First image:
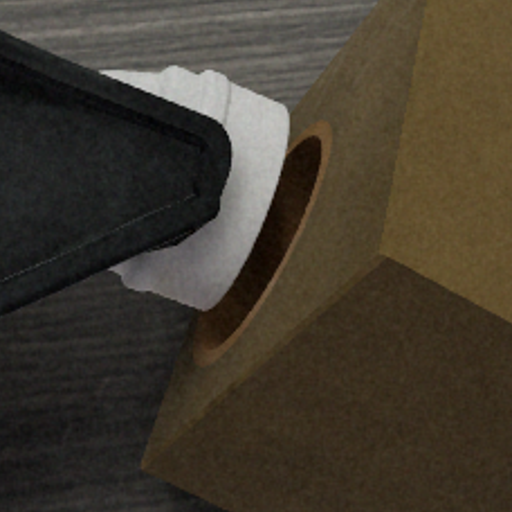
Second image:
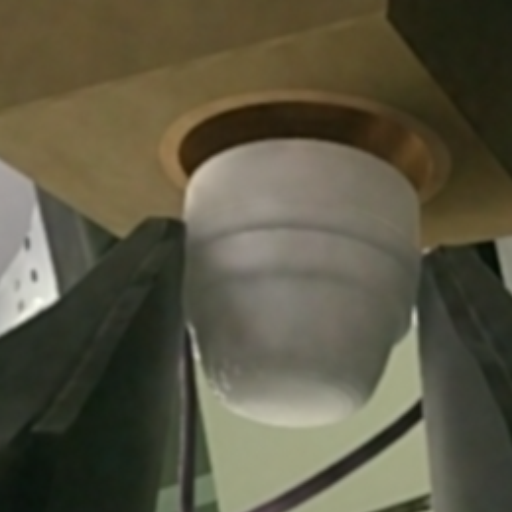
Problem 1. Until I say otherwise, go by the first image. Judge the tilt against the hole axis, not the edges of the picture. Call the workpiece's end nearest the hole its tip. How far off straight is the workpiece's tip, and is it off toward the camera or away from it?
1.8°, away from the camera

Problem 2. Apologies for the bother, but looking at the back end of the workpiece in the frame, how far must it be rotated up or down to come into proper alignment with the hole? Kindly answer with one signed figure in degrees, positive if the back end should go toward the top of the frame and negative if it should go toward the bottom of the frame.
+6.4°

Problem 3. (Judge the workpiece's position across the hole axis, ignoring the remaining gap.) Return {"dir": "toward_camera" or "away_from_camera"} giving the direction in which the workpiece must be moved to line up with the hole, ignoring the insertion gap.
{"dir": "toward_camera"}

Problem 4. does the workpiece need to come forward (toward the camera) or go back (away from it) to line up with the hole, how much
forward, 0.7 mm

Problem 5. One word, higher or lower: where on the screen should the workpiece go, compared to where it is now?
lower
